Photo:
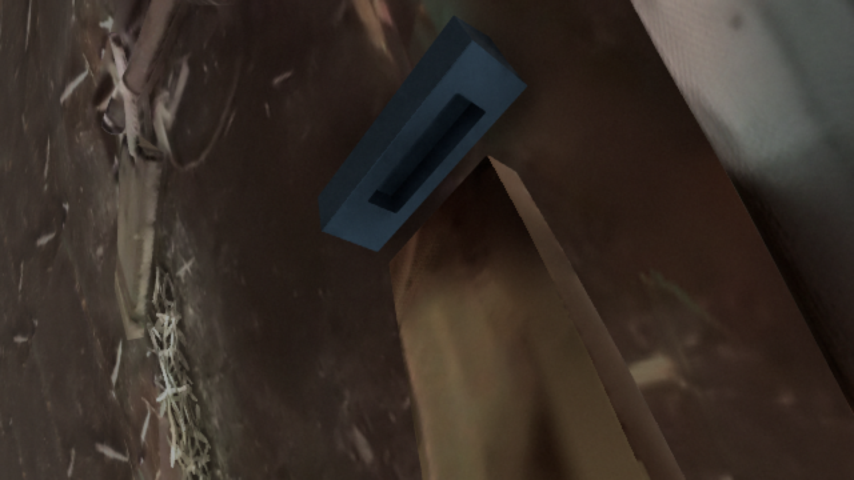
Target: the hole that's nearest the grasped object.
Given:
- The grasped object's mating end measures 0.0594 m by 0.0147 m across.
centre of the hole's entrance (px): [423, 158]
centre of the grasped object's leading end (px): [447, 219]
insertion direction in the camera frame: [-0.23, -0.69, 0.68]
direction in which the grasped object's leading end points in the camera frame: [-0.13, -0.66, 0.74]
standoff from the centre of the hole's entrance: 36.0 mm
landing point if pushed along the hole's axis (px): [425, 162]
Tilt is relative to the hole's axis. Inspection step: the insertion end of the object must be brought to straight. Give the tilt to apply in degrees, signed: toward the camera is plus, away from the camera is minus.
5°
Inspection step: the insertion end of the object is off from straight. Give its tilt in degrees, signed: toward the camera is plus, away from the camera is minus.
-5°
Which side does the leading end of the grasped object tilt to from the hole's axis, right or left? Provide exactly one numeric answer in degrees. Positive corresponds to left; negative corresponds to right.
-4
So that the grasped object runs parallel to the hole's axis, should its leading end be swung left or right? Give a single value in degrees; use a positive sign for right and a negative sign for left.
-4
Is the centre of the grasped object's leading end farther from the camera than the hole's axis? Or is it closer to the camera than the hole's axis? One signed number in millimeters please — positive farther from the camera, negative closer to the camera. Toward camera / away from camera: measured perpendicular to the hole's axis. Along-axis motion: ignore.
+2.4
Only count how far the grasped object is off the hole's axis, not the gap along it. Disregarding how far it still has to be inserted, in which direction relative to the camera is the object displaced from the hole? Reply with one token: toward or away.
away
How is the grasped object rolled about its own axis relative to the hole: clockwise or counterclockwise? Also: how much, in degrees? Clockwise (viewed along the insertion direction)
2° counterclockwise
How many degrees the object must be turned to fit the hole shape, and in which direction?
2° clockwise
